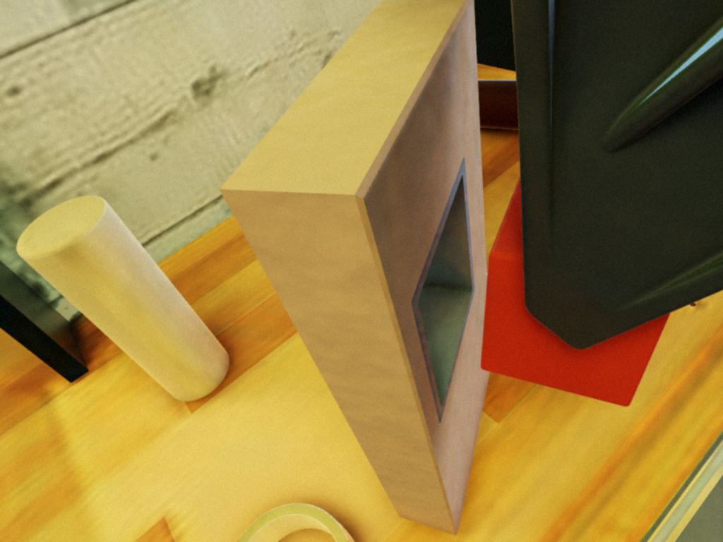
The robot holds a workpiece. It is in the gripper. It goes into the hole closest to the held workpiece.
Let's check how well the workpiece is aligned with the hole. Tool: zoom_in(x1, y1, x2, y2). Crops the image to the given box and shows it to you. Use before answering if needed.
zoom_in(270, 20, 700, 450)
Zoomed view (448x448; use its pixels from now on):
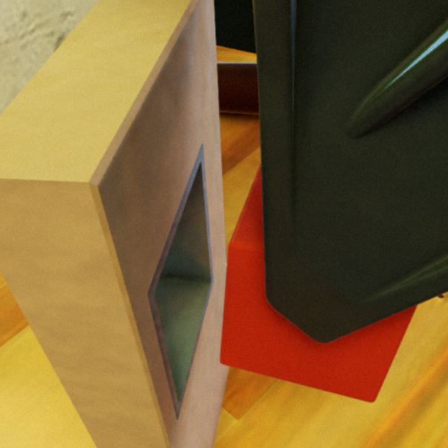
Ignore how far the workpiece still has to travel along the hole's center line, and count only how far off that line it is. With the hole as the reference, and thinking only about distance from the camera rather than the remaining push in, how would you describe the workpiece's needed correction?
Closer to the camera
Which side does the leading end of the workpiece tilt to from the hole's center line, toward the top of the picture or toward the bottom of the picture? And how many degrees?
5° up
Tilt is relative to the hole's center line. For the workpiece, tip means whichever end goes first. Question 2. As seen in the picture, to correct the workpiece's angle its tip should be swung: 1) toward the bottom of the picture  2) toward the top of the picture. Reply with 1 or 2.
1
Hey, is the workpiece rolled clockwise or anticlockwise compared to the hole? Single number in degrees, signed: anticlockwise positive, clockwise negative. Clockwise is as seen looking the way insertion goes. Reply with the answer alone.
-8
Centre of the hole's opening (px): (189, 285)
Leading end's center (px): (238, 262)
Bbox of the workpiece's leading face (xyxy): [218, 160, 259, 364]
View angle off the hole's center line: 78°
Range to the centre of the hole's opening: 9.5 cm
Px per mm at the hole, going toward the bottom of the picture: 5.1
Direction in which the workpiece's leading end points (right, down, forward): [-0.90, -0.18, 0.39]
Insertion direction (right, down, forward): [-0.91, -0.10, 0.40]
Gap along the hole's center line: 8.0 mm
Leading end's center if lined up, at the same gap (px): (231, 291)
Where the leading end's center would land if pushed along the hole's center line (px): (199, 258)
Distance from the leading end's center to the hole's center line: 8.7 mm
